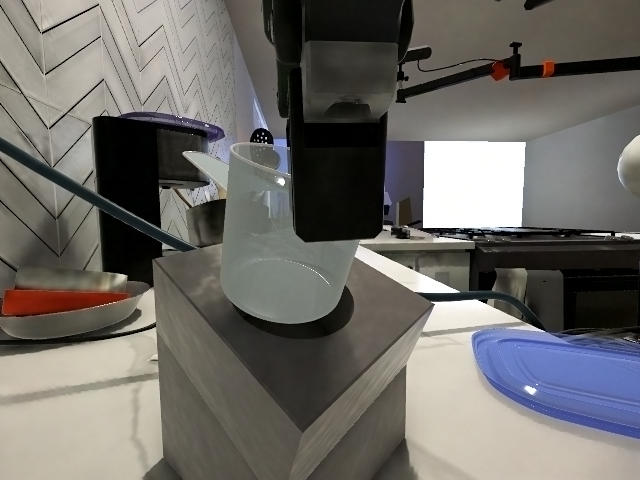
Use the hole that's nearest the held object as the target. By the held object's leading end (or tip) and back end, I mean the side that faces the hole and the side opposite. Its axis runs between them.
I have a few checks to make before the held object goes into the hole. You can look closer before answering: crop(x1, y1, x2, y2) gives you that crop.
crop(150, 140, 390, 380)
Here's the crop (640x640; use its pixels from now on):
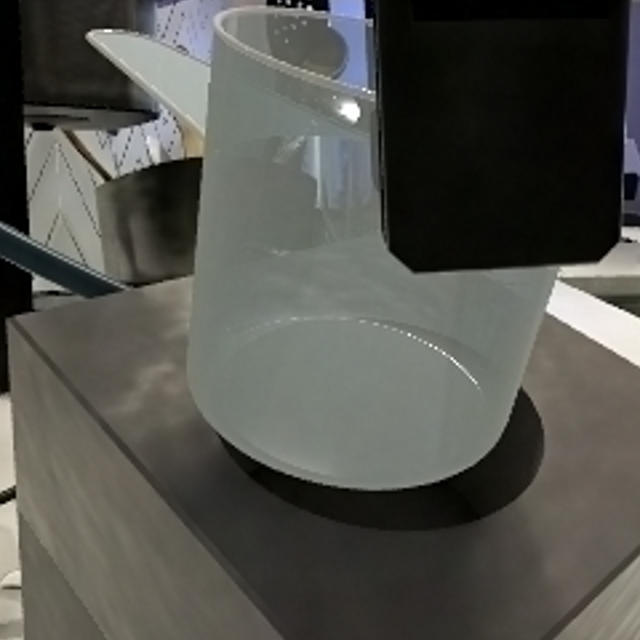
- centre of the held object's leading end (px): (351, 388)
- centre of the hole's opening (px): (384, 404)
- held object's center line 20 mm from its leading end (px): (377, 264)
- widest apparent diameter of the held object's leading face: 315 px
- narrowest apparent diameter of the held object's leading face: 182 px
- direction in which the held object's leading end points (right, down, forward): [-0.23, 0.89, 0.40]
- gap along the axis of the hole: 1 mm
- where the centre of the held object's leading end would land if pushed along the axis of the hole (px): (349, 396)
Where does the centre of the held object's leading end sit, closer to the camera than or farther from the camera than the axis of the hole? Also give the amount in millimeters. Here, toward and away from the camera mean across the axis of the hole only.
farther, 1 mm
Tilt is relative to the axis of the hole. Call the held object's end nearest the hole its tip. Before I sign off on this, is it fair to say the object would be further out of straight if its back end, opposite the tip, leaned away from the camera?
Yes
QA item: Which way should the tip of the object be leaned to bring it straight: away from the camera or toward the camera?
The tip should be leaned 2° away from the camera.
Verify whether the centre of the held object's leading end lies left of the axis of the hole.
yes
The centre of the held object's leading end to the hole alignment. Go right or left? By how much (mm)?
right, 5 mm
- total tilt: 2°
